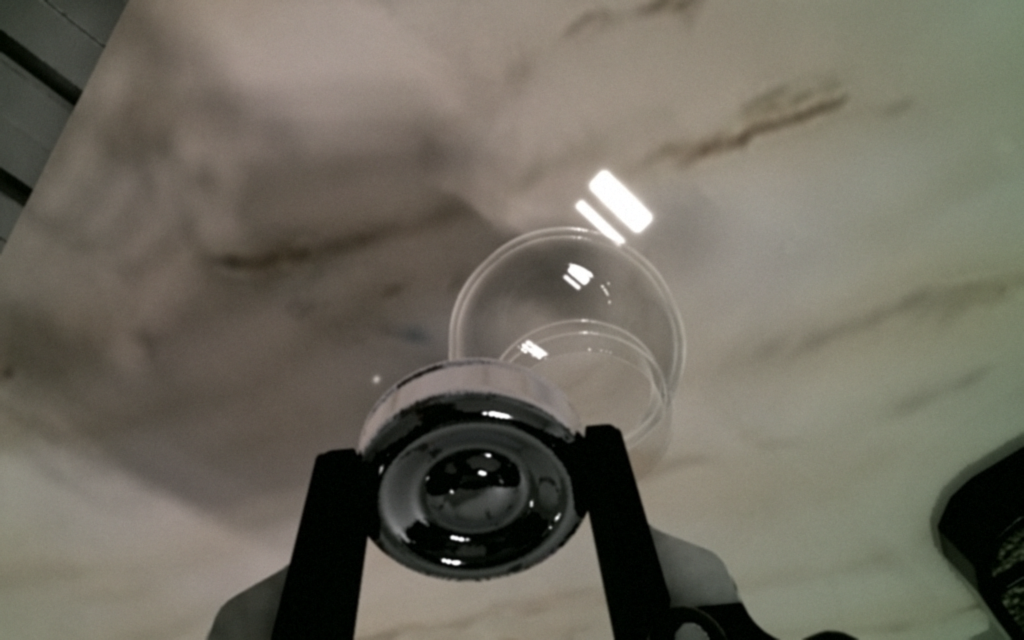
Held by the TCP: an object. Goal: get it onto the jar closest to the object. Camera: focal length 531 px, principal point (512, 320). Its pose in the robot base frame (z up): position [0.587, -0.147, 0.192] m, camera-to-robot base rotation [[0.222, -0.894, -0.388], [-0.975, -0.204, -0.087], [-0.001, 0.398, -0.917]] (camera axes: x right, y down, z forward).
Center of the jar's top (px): (581, 430)
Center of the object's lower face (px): (474, 456)
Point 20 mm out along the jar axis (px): (591, 484)
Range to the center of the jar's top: 13.8 cm
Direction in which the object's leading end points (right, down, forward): [-0.08, -0.41, 0.91]
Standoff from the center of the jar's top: 10.1 mm
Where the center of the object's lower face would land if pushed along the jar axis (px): (477, 430)
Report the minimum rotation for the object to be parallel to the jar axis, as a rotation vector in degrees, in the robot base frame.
[-4, 0, 0]
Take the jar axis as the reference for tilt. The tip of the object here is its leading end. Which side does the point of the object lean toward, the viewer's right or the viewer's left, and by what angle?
The viewer's left, 4°
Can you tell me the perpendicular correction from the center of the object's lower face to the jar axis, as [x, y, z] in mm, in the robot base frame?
[6.0, -25.5, 0.0]
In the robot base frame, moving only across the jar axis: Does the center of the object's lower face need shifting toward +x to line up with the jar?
Yes
